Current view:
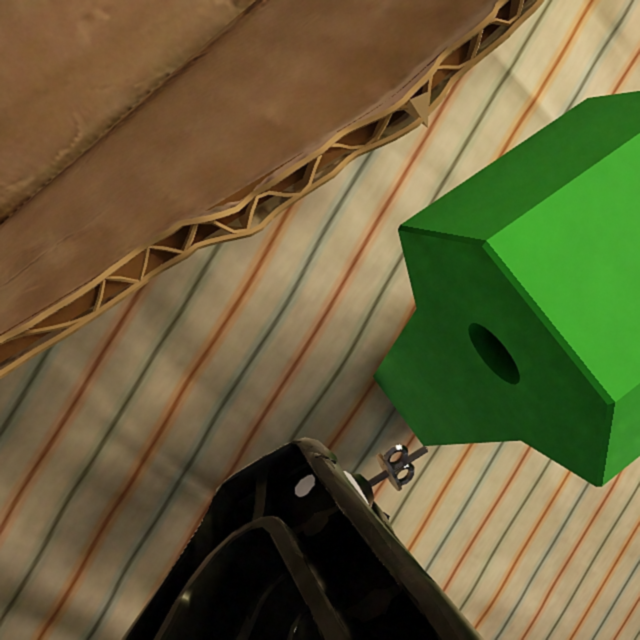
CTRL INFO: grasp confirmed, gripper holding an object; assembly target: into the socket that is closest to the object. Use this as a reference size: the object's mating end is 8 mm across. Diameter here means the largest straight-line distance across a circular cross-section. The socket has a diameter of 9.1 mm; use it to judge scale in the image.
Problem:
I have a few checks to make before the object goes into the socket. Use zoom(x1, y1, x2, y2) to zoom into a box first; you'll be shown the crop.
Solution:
zoom(280, 300, 620, 640)
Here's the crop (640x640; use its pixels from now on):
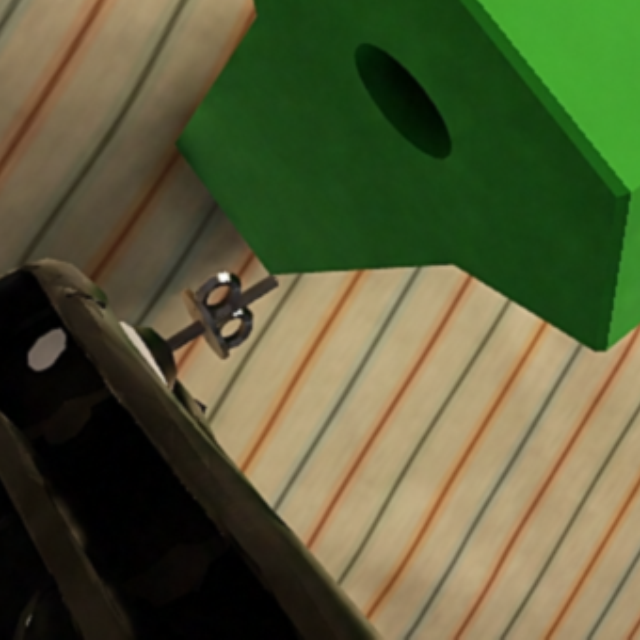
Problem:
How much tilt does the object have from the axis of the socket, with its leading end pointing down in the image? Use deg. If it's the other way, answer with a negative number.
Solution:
4.6
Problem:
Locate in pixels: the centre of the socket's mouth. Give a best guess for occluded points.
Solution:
(401, 101)
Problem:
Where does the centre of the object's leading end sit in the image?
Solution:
(277, 278)
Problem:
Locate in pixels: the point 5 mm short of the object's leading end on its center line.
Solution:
(209, 321)
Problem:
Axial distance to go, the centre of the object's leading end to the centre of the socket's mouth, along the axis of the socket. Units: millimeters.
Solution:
13.5 mm
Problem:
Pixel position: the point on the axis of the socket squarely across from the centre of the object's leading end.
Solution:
(235, 223)
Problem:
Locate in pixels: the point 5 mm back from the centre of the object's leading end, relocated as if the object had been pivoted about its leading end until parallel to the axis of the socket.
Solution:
(212, 327)
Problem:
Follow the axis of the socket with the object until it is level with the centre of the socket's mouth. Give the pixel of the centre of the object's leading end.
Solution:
(444, 152)
